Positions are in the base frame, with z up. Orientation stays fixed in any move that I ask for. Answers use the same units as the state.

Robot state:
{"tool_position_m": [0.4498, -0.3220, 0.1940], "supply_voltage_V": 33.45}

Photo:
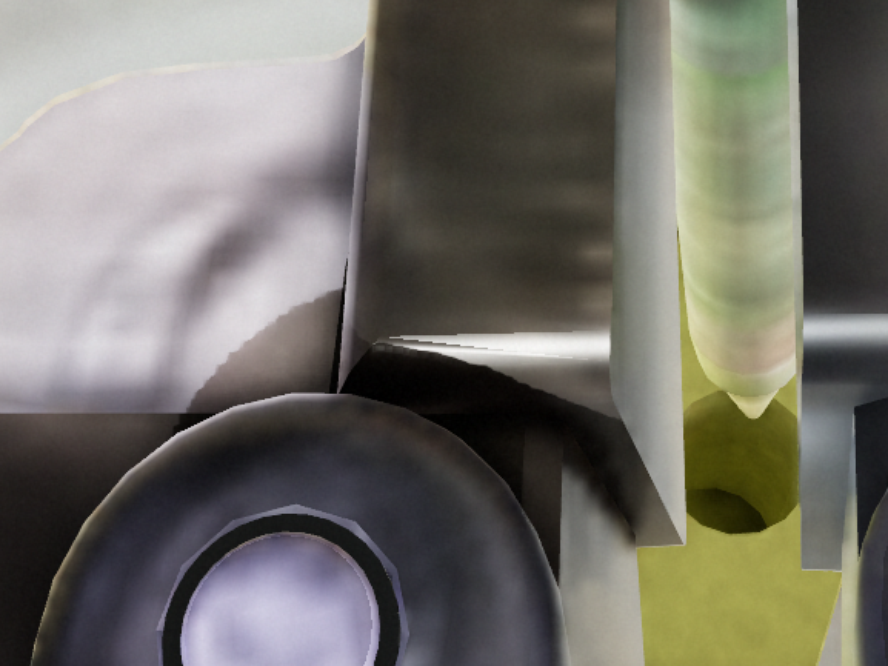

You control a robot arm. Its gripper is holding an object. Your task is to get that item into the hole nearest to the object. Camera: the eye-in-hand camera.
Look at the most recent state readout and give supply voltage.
33.45 V
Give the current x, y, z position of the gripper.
[0.4498, -0.3220, 0.1940]
